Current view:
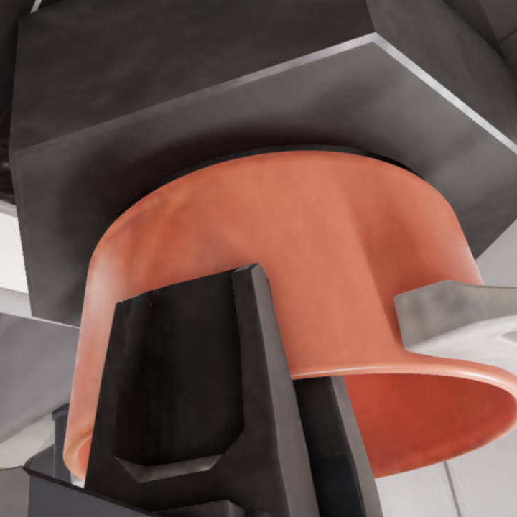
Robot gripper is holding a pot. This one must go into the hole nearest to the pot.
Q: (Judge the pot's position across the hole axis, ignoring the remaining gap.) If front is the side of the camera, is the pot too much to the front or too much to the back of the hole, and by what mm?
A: Too much to the front, 14.4 mm.
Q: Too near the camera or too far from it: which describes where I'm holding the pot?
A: Too near the camera.
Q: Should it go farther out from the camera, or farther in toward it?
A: Farther out from the camera, 14.4 mm.
